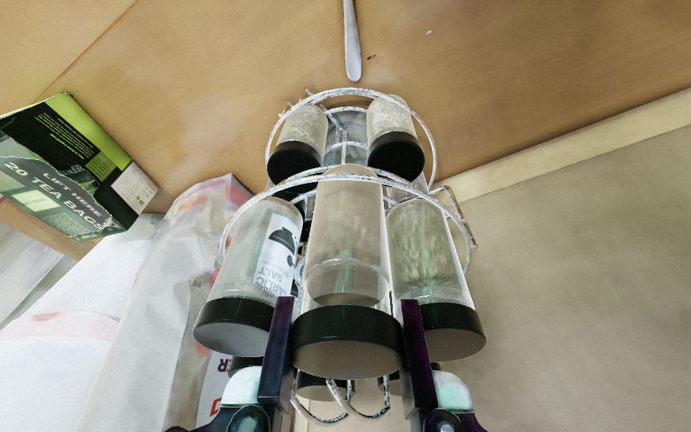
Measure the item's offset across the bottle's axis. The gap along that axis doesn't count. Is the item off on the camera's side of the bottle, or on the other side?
the camera's side
